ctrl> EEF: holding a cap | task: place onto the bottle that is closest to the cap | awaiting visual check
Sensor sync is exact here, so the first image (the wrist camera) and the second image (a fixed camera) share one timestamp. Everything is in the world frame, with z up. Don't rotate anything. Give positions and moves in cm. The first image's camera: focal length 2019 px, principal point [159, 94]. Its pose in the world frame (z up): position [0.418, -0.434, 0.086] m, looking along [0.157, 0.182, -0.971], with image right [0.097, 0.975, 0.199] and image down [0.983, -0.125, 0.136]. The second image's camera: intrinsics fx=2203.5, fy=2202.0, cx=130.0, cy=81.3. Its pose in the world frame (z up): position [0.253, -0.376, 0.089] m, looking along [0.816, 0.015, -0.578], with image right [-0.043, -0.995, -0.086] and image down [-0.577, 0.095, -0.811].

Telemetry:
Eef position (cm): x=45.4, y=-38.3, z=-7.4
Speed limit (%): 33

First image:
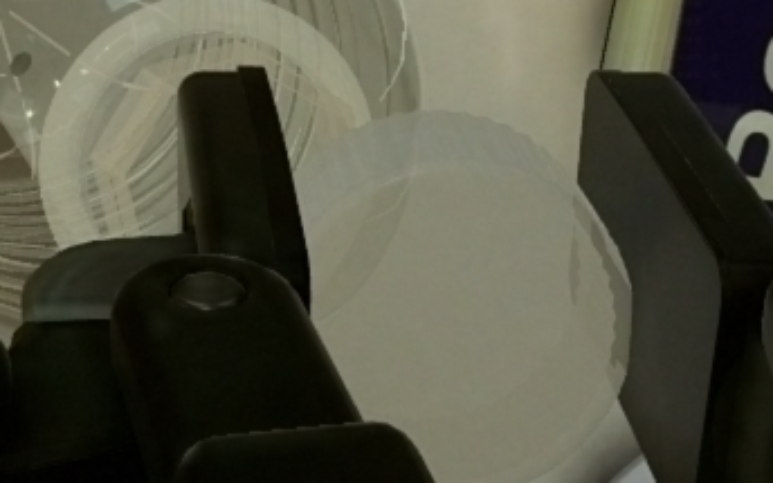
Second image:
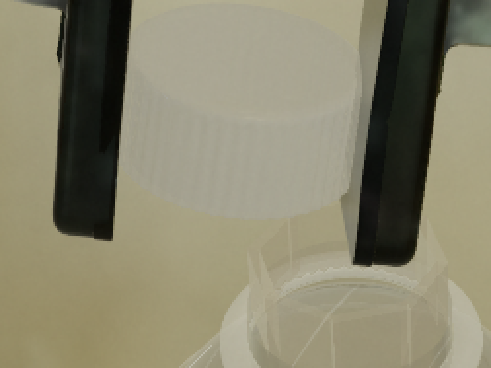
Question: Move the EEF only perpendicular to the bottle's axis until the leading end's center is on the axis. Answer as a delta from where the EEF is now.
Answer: x=-0.7, y=-1.2, z=0.0

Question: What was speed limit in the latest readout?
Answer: 33%
